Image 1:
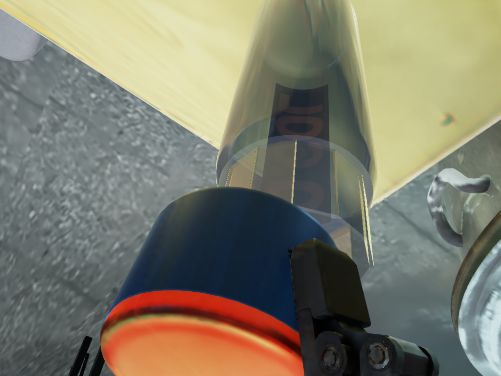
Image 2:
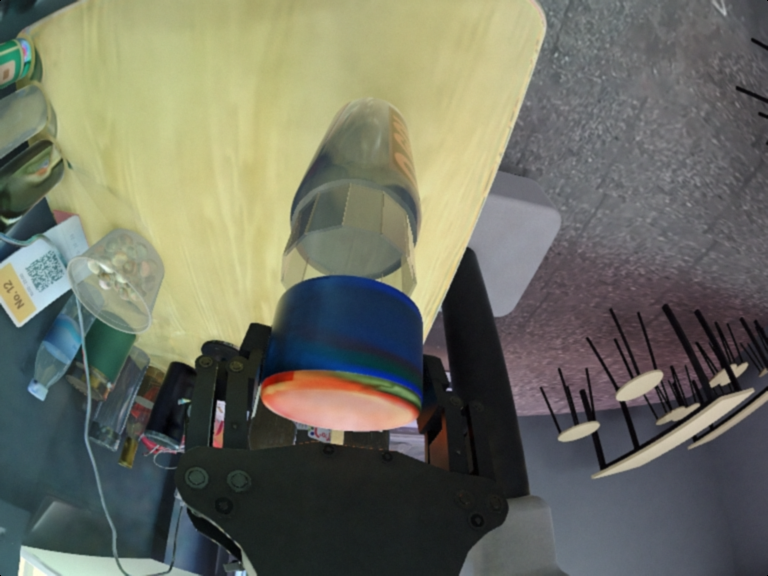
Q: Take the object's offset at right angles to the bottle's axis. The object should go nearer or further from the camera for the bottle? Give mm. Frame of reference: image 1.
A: Further, 7 mm.
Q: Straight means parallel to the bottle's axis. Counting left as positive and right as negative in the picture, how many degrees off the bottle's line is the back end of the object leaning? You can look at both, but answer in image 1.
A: 5.9°
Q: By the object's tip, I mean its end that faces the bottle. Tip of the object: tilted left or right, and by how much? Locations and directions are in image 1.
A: Right by 5.9°
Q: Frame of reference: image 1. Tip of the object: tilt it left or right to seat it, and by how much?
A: Left by 5.9°
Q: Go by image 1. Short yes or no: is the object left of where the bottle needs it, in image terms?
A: Yes
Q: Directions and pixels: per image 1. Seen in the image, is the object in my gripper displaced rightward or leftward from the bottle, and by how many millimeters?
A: Leftward, 15 mm
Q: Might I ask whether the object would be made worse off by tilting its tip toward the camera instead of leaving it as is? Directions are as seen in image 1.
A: No
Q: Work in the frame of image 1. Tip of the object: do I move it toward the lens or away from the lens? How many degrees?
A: Toward the lens, 4.1°
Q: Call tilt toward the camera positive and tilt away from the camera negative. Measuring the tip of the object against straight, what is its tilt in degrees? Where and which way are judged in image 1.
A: -4.1°
